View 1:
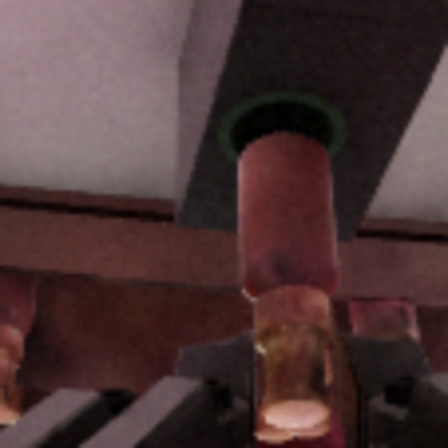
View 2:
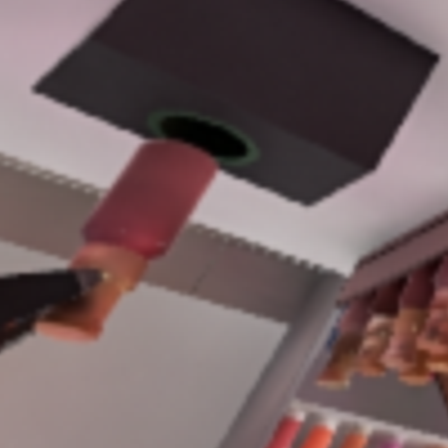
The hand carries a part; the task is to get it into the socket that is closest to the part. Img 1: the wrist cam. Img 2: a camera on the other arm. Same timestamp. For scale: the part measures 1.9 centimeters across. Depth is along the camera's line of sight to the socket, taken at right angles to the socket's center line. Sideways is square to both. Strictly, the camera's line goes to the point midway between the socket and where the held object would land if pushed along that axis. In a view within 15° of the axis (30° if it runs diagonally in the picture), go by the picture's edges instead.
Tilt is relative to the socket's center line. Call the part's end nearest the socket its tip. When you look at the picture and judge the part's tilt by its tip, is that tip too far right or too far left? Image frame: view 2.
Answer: The tip is too far left.
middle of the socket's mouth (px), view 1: (282, 135)
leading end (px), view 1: (283, 156)
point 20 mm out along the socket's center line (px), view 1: (286, 212)
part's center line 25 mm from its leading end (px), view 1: (289, 260)
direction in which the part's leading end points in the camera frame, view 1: [-0.04, -0.78, 0.62]
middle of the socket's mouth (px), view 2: (204, 138)
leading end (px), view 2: (182, 154)
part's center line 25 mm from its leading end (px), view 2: (134, 225)
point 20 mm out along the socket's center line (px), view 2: (164, 191)
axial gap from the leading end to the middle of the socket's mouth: 7.3 mm
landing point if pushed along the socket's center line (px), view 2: (196, 135)
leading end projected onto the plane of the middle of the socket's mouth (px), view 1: (282, 129)
